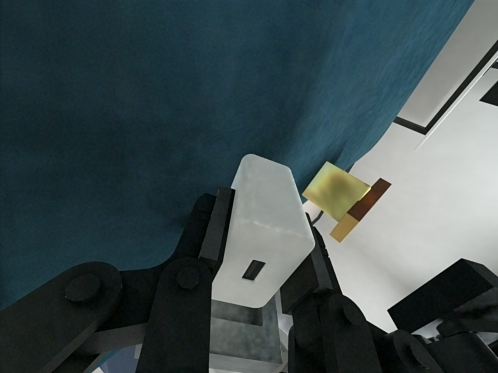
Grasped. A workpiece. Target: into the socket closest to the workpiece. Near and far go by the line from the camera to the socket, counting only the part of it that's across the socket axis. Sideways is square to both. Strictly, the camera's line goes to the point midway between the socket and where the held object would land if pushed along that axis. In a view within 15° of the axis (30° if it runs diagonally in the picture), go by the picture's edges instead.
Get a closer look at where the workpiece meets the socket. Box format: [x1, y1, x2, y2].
[150, 120, 380, 350]
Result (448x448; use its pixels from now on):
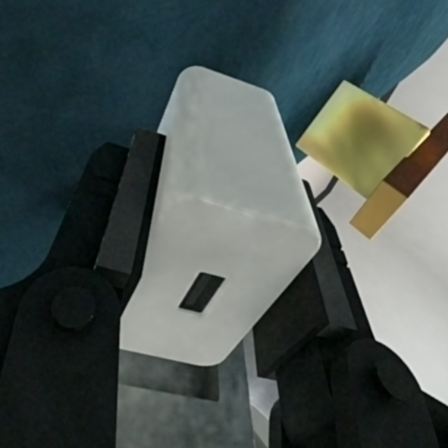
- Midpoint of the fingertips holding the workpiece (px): (208, 199)
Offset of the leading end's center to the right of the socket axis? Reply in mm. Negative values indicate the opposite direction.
-4.9
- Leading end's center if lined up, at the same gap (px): (189, 260)
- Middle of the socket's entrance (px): (169, 298)
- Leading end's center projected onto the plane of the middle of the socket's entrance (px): (148, 303)
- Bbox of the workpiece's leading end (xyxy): [104, 192, 210, 369]
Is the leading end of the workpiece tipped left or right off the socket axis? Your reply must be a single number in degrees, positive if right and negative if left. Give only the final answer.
-1
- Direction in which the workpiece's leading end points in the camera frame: [-0.35, 0.78, 0.52]
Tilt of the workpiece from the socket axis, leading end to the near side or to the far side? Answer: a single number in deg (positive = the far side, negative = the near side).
1
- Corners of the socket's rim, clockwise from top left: (132, 223), (212, 244), (219, 402), (101, 380)
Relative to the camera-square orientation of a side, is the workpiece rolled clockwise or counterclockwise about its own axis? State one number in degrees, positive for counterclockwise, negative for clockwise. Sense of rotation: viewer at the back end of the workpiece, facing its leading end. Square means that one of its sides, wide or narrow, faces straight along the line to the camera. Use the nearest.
19
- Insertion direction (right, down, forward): [-0.34, 0.80, 0.50]
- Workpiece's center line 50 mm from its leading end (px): (242, 127)
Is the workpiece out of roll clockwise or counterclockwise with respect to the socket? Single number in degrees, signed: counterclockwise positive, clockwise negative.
0
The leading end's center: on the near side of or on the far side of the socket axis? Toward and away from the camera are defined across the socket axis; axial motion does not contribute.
Near side
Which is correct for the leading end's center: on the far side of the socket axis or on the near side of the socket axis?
Near side
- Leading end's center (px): (167, 265)
